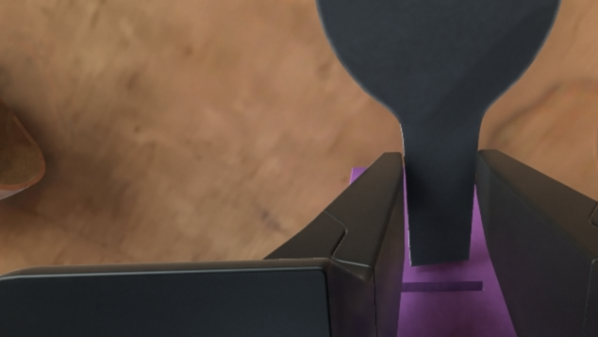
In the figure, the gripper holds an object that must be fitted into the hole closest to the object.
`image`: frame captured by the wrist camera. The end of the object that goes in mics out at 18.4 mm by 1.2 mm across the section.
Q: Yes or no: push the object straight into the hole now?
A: No. Roll the object 8° clockwise, as seen from its rear end. Move the object 6 mm nearer to the camera. Then slide it straight in.
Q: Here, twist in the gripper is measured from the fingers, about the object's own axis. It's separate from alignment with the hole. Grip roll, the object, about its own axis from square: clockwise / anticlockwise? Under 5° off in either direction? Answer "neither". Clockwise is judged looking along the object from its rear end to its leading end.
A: anticlockwise
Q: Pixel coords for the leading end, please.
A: [439, 262]
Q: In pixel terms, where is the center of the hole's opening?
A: [438, 286]
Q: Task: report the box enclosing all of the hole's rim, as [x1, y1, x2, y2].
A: [392, 281, 485, 292]
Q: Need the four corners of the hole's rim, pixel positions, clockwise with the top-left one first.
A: [392, 282], [482, 281], [485, 290], [392, 292]
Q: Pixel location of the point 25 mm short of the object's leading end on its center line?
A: [440, 166]
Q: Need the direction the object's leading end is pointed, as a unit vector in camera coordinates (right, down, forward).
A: [0.03, 0.94, 0.34]
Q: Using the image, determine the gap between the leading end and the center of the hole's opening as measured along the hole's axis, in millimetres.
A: 2
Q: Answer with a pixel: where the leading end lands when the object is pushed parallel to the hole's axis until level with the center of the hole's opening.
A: [439, 268]
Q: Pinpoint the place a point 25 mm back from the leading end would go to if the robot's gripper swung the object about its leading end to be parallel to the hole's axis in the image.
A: [439, 165]
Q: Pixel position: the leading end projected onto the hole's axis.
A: [438, 280]
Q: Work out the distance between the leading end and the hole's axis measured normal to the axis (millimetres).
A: 6
